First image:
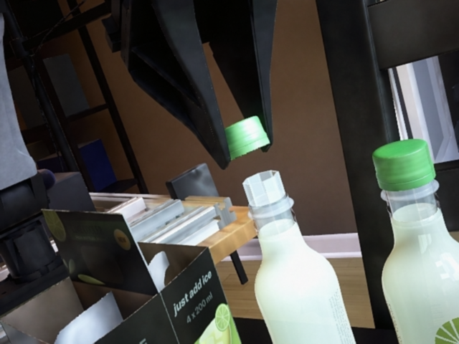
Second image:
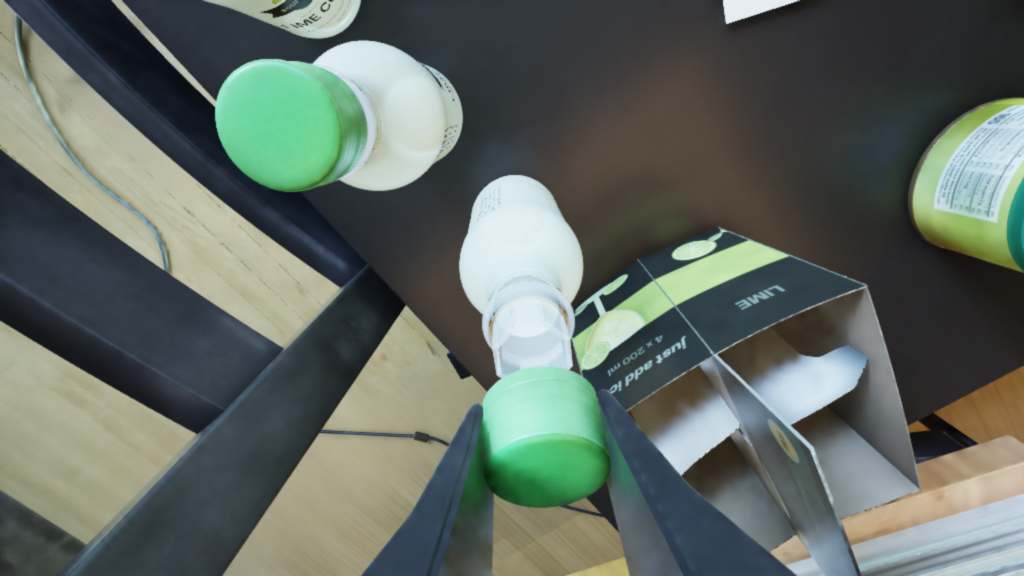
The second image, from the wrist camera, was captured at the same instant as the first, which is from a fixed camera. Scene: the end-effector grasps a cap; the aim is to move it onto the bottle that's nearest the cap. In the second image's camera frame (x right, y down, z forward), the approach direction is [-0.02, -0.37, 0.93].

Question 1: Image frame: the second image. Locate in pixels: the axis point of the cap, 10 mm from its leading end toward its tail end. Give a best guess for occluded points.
[544, 445]
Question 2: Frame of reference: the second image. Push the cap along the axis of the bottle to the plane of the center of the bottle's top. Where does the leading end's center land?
[535, 372]
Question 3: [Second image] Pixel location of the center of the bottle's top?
[532, 356]
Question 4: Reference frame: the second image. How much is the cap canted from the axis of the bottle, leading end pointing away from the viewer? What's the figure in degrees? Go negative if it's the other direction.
-13.6
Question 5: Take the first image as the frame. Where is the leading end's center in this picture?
[248, 152]
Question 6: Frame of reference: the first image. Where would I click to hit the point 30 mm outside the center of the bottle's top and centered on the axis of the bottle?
[243, 125]
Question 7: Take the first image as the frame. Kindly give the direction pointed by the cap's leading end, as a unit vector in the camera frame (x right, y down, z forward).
[0.40, 0.92, 0.02]
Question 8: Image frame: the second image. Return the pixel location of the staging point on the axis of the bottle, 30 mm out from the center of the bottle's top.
[543, 438]
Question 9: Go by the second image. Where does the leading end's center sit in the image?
[539, 407]
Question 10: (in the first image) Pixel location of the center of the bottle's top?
[260, 177]
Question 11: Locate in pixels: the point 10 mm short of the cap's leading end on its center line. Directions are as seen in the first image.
[241, 135]
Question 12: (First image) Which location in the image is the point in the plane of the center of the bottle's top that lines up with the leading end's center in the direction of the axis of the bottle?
[256, 176]
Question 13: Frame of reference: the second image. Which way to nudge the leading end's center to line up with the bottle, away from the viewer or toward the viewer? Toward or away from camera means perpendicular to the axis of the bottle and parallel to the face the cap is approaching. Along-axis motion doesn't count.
Toward
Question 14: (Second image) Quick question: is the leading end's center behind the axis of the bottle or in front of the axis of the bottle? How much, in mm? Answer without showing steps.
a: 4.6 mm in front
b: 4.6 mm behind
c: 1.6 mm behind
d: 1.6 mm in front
b
